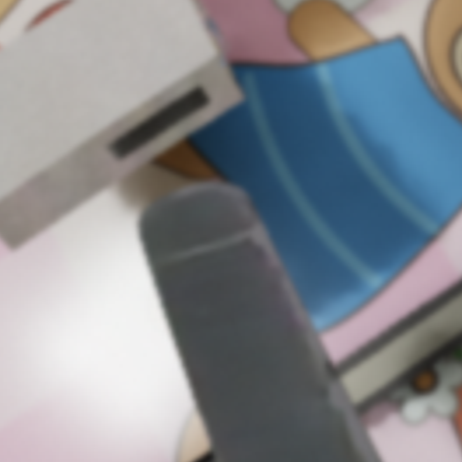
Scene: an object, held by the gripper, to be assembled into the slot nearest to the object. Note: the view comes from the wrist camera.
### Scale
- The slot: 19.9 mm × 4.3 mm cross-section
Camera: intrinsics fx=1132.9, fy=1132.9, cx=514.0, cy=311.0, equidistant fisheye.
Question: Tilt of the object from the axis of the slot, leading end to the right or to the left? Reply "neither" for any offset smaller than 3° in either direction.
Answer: neither
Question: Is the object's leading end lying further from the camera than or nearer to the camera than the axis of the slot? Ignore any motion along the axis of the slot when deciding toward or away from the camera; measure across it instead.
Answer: Further
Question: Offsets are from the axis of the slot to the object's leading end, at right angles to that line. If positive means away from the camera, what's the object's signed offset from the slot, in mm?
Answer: +2.6 mm
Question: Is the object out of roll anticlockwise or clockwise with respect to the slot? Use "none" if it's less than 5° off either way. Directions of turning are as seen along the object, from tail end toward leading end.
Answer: Clockwise
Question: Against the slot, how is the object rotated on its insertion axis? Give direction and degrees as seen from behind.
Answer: Clockwise 20°
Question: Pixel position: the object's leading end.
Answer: (186, 194)
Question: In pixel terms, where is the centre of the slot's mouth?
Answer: (158, 123)
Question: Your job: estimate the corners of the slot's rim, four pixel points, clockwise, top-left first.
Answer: (105, 146), (200, 84), (211, 101), (118, 162)
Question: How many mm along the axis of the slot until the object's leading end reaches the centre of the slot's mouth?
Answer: 19.0 mm
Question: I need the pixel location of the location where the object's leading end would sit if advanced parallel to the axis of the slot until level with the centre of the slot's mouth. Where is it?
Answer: (162, 135)
